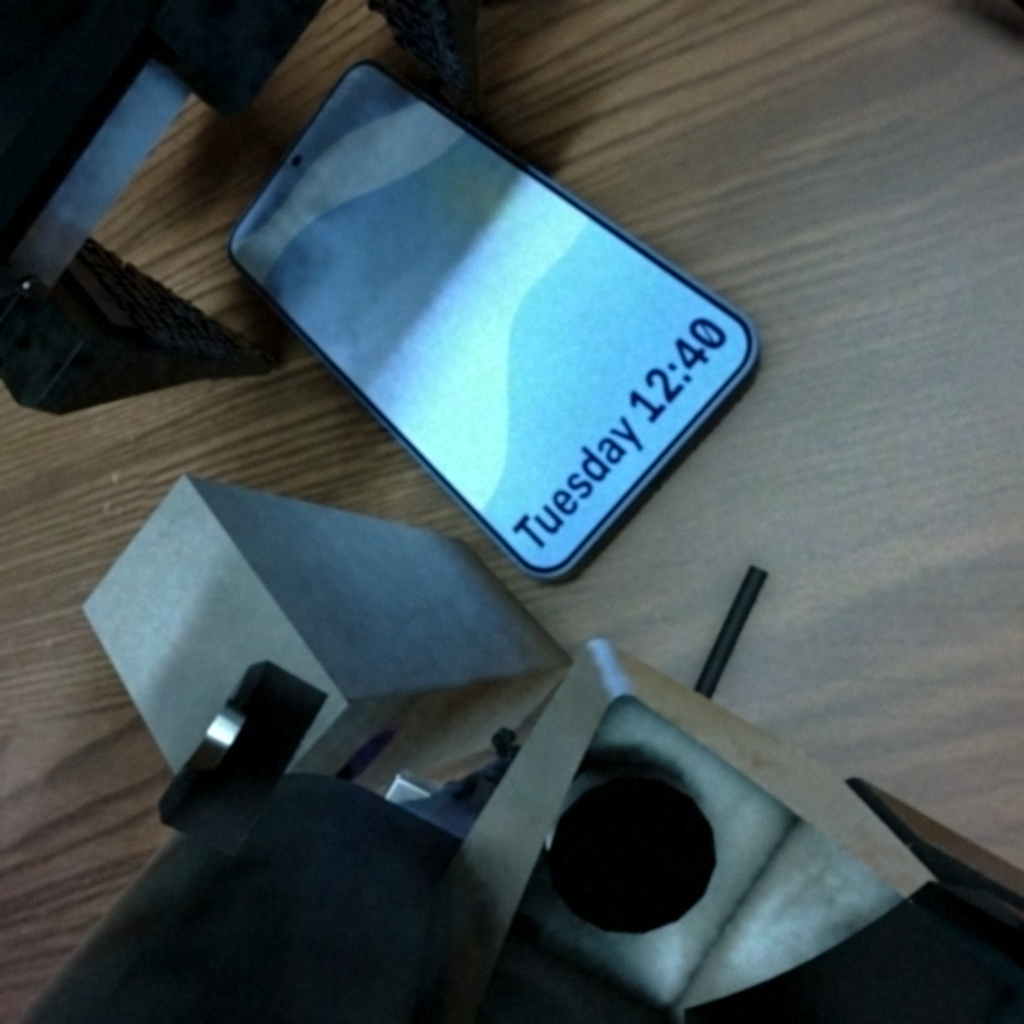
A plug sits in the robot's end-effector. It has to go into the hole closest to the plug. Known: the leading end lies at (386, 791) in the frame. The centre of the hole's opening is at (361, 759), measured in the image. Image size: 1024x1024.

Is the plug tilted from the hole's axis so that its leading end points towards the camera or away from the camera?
towards

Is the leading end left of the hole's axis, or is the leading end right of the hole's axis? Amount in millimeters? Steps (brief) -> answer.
Leading end at (386, 791), hole at (361, 759)
Gap along the axis ≈ 6.0 mm
Pushed straight in, it lands at (364, 758)
Its miss has a component of 2.5 px right
Scale that way ≈ 7.18 px/mm
Offset = 2.5 / 7.18 = 0.3 mm
So: right, 0.3 mm

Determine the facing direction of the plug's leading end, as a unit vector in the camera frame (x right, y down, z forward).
[-0.86, -0.49, -0.13]

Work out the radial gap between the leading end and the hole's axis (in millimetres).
0.5 mm
